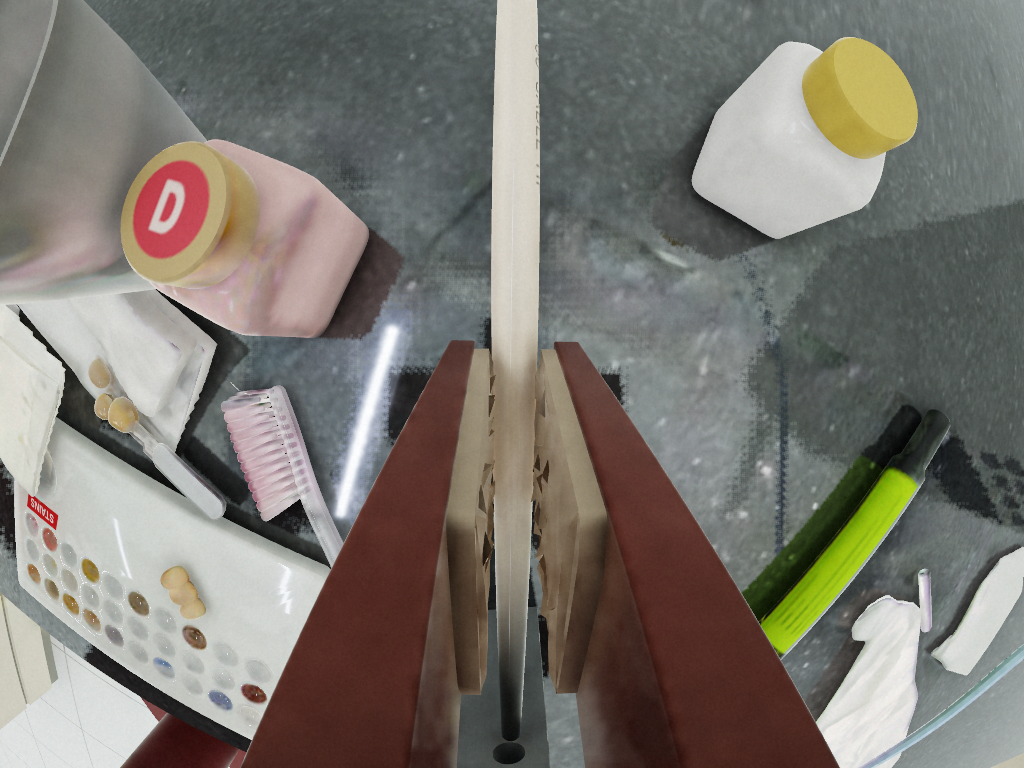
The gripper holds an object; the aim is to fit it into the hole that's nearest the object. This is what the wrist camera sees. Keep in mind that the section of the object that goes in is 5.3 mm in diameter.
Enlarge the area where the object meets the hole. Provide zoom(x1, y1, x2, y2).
zoom(390, 578, 580, 768)
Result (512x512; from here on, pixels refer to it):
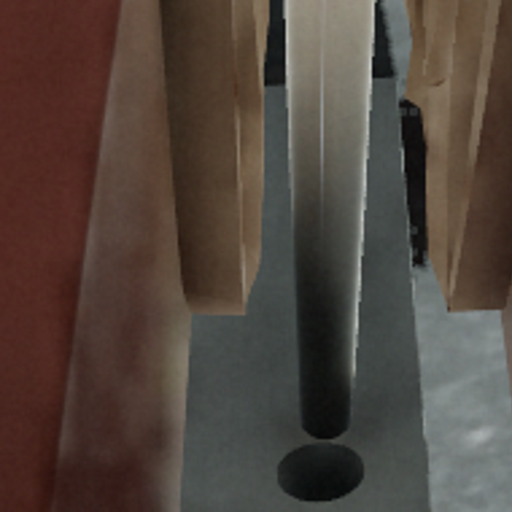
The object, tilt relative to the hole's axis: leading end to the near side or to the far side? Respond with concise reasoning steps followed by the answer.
Leading end at x=325, y=429
30 mm back along its center line: x=328, y=175
If it were straight, that would be at x=287, y=137
The difference has a component of 37.2 px to the near side
At about 7.74 px/mm, that's 37.2 / 7.74 = 4.8 mm
Its tail end leans asin(4.8 / 30) = 9° that way, so its leading end points to the far side
Answer: Far side
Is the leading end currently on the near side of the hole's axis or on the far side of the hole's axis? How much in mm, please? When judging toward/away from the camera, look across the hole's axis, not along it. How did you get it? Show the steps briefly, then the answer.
Leading end at x=325, y=429, hole at x=320, y=471
Gap along the axis ≈ 0.3 mm
Pushed straight in, it lands at x=325, y=432
Its miss has a component of 38.7 px to the far side
Scale that way ≈ 8.41 px/mm
Offset = 38.7 / 8.41 = 4.6 mm
Answer: Far side, 4.6 mm
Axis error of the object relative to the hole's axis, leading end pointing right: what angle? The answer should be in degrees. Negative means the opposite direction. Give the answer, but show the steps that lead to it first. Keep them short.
Leading end at x=325, y=429
30 mm back along its center line: x=328, y=175
If it were straight, that would be at x=287, y=137
The difference has a component of 34.2 px right
At about 14.65 px/mm, that's 34.2 / 14.65 = 2.3 mm
Its tail end leans asin(2.3 / 30) = 4° that way, so its leading end points left
Answer: -4
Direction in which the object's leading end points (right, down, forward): [-0.01, 0.97, 0.23]
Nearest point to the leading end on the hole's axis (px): x=319, y=469
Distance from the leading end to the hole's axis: 4.7 mm
